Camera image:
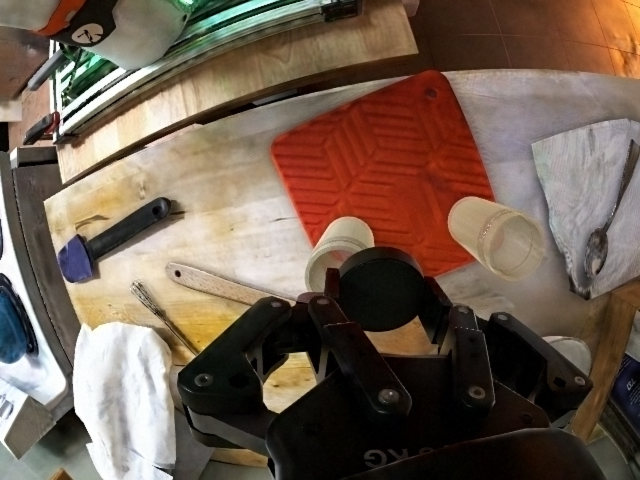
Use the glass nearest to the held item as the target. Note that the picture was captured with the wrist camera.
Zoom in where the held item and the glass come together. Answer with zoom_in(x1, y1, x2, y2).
zoom_in(250, 130, 490, 370)
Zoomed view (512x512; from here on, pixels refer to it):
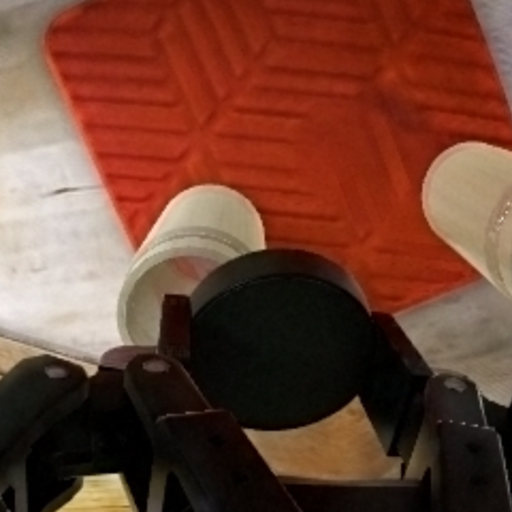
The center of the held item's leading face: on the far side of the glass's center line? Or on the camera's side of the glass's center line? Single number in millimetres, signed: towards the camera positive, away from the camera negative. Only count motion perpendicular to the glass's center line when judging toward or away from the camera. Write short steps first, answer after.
Leading end at (275, 331), glass at (190, 319)
Gap along the axis ≈ 17.9 mm
Pushed straight on, it lands at (273, 308)
Its miss has a component of 17.7 px towards the camera
Scale that way ≈ 3.19 px/mm
Offset = 17.7 / 3.19 = 5.5 mm
So: 5.5
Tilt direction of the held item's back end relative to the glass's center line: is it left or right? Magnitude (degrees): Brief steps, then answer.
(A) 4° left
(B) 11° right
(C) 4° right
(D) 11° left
Leading end at (275, 331)
10 mm back along its center line: (278, 355)
If it were straight, that would be at (277, 346)
The difference has a component of 2.8 px right
At about 3.96 px/mm, that's 2.8 / 3.96 = 0.7 mm
Its back end leans asin(0.7 / 10) = 4° that way, so its leading end points left
So: C
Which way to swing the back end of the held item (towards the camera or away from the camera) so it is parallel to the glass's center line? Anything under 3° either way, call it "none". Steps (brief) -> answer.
If it were straight, the held item would be seen about 23° from end-on
It's seen about 37° from end-on
Its back end leans 37 - 23 = 14° away from the camera, so its leading end points towards the camera
So: Towards
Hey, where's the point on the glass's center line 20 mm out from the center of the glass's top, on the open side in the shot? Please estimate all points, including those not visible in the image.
(183, 346)
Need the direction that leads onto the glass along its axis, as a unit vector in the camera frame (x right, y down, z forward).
[0.15, -0.24, 0.96]
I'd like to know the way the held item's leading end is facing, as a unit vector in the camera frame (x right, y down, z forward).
[0.09, -0.46, 0.88]
